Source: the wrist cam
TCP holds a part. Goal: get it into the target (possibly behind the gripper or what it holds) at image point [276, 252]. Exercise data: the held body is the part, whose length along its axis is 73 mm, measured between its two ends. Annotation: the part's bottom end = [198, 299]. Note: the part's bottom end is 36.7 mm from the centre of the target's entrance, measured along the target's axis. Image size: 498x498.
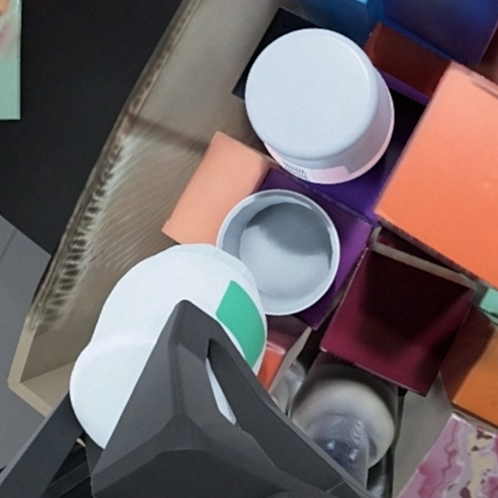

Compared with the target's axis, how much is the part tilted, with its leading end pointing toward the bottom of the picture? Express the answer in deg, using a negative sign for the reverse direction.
-18
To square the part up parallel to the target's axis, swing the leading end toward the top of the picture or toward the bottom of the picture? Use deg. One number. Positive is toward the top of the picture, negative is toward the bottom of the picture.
-18
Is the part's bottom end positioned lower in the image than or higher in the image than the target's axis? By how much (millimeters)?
lower, 16.5 mm
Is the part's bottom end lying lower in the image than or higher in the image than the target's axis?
lower
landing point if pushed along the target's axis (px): [227, 289]
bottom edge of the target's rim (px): [275, 309]
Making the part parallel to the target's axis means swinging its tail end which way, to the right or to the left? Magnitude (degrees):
left, 7°
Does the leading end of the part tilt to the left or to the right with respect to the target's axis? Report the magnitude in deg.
left, 7°
